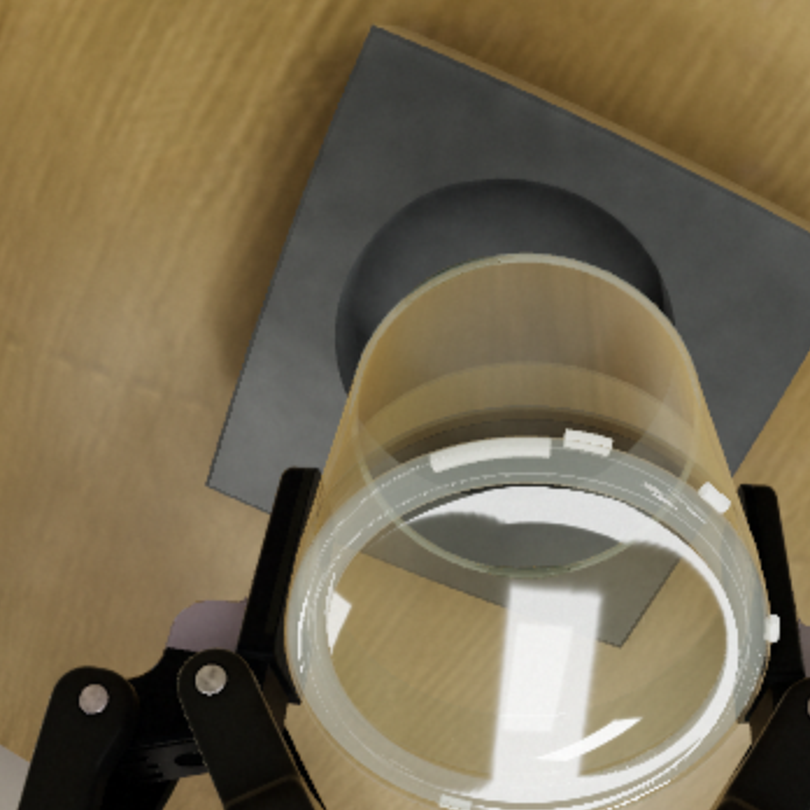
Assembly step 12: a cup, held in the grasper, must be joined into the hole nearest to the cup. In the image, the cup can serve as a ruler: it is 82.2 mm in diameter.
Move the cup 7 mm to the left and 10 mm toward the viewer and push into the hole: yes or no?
Yes. It's already straight, so go ahead.

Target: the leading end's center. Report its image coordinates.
(524, 425)

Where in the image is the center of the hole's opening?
(502, 350)

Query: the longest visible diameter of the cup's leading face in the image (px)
349

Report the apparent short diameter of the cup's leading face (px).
319

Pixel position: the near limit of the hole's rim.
(516, 177)

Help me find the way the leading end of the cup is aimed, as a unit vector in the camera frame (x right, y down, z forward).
[-0.04, -0.34, 0.94]

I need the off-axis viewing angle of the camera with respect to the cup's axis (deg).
24

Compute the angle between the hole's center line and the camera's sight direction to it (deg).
21

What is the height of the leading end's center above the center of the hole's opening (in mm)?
20

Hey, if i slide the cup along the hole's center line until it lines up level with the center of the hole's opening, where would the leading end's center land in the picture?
(525, 390)
